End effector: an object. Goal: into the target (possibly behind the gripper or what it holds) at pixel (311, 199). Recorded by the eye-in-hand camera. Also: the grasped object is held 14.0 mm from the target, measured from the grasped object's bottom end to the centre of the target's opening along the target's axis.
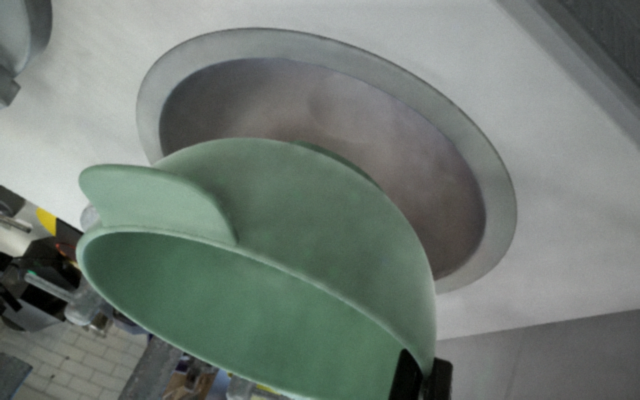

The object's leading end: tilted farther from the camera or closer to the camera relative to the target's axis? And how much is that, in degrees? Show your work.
Leading end at (304, 202)
50 mm back along its center line: (255, 320)
If it were straight, that would be at (253, 318)
The difference has a component of 0.9 px farther from the camera
At about 1.01 px/mm, that's 0.9 / 1.01 = 0.9 mm
Its back end leans asin(0.9 / 50) = 1° that way, so its leading end points closer to the camera
=> closer, 1°
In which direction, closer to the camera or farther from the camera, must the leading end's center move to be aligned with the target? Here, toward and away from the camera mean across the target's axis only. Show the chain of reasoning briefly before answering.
Leading end at (304, 202), target at (311, 199)
Gap along the axis ≈ 14.0 mm
Pushed straight in, it lands at (316, 176)
Its miss has a component of 22.6 px closer to the camera
Scale that way ≈ 1.38 px/mm
Offset = 22.6 / 1.38 = 16.4 mm
=> farther
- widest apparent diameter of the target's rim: 345 px
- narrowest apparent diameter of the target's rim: 197 px
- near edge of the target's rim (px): (364, 81)
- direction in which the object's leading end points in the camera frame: [0.31, -0.78, 0.55]
